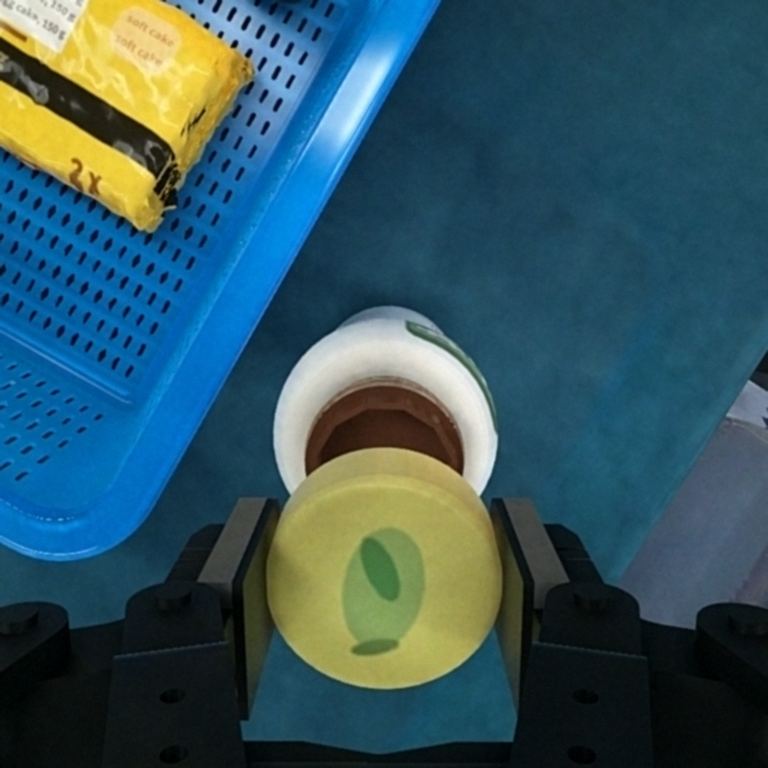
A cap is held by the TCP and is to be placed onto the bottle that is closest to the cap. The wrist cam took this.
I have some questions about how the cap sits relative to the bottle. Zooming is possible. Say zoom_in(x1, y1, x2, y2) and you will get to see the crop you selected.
zoom_in(200, 280, 600, 680)
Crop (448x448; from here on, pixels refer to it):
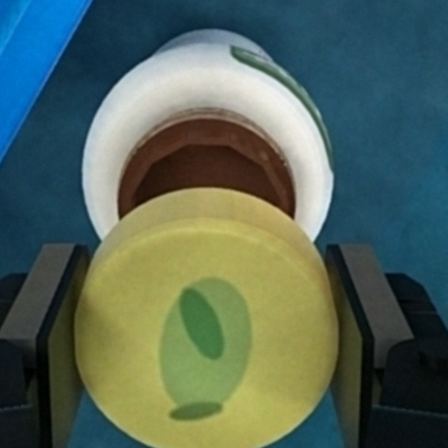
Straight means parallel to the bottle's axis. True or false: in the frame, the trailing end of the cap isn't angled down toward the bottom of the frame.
False
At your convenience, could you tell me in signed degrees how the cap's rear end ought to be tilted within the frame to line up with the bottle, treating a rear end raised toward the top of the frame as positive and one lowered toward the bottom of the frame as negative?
+10°
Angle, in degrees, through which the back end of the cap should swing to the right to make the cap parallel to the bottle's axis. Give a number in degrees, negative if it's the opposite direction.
1
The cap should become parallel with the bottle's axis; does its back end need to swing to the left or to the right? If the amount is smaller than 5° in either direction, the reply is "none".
none
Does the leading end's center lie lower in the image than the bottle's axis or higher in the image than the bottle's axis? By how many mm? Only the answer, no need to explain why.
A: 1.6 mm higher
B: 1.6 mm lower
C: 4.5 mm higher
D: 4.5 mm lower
D
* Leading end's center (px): (207, 299)
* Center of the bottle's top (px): (205, 218)
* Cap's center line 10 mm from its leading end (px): (206, 329)
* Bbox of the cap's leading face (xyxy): [86, 185, 328, 405]
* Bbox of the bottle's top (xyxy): [123, 136, 288, 299]
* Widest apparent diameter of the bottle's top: 166 px
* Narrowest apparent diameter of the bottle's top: 161 px
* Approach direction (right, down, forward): [0.01, -0.12, 0.99]
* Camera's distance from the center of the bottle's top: 19.3 cm
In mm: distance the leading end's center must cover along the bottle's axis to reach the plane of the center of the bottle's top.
Hard to tell when looking along the axis: about 33 to 54 mm. A look from the side would settle it.
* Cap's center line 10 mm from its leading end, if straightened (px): (207, 319)
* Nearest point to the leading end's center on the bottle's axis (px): (203, 271)
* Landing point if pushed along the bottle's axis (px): (209, 240)
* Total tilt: 10°
